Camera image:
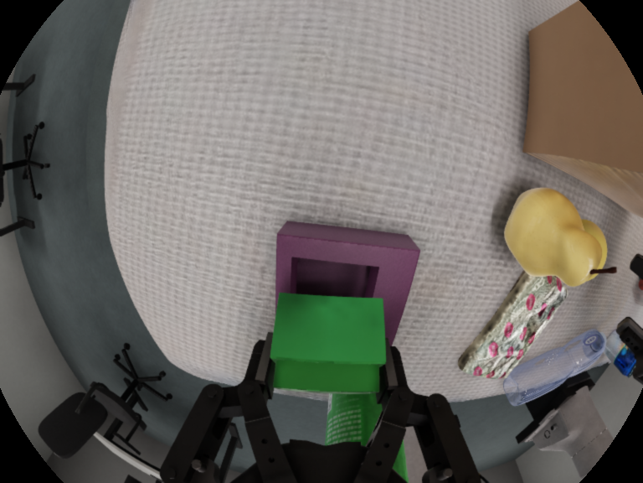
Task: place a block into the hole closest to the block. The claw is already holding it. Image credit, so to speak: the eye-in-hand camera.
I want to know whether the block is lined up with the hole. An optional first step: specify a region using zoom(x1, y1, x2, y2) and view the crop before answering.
zoom(240, 170, 500, 430)
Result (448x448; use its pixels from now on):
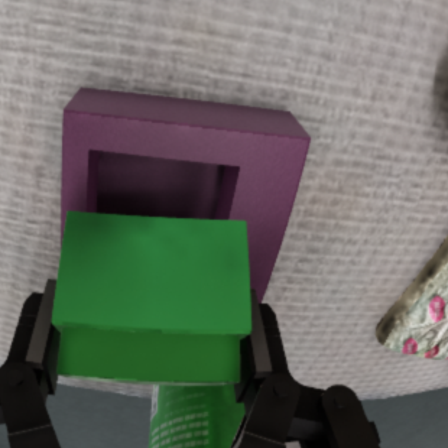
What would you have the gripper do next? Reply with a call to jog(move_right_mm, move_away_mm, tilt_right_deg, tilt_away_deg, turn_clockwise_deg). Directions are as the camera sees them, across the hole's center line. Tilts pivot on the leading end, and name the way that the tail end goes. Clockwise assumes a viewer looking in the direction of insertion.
jog(0.6, 0.2, -2, -32, 2)
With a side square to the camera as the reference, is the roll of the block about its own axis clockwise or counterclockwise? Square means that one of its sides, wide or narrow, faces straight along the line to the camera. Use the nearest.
clockwise
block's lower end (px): (152, 247)
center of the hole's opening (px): (156, 220)
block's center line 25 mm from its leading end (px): (149, 309)
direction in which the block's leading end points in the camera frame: [0.06, -0.79, 0.61]
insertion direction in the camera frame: [0.08, -0.34, 0.94]
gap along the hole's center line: 20.6 mm
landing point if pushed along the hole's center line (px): (155, 219)
